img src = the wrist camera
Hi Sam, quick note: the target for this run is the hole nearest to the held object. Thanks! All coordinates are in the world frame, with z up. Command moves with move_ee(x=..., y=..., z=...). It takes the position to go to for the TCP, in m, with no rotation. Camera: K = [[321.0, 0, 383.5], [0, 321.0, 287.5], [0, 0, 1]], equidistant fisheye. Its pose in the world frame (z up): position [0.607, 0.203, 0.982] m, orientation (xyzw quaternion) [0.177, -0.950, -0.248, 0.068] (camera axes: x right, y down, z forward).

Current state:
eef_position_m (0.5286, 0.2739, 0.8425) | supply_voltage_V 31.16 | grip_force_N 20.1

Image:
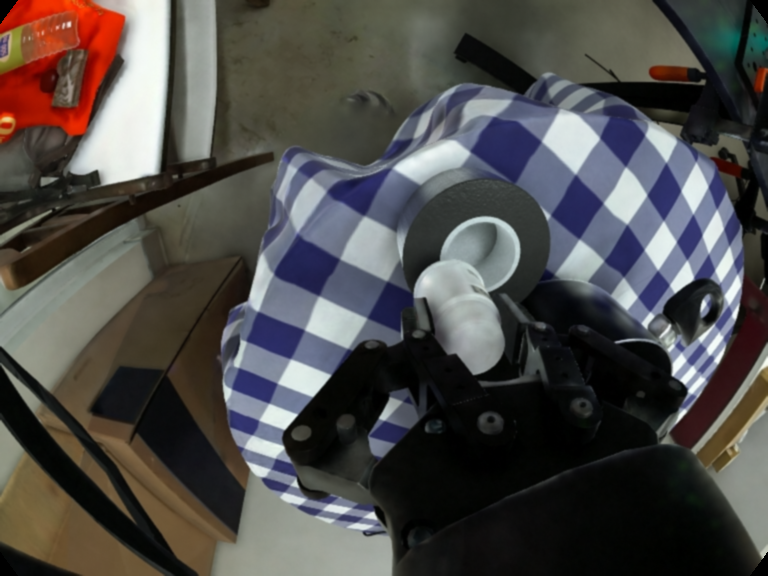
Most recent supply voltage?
31.16 V
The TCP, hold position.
move_ee(x=0.5286, y=0.2739, z=0.8425)
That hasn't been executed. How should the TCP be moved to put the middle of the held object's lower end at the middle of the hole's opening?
move_ee(x=0.5125, y=0.2486, z=0.8263)
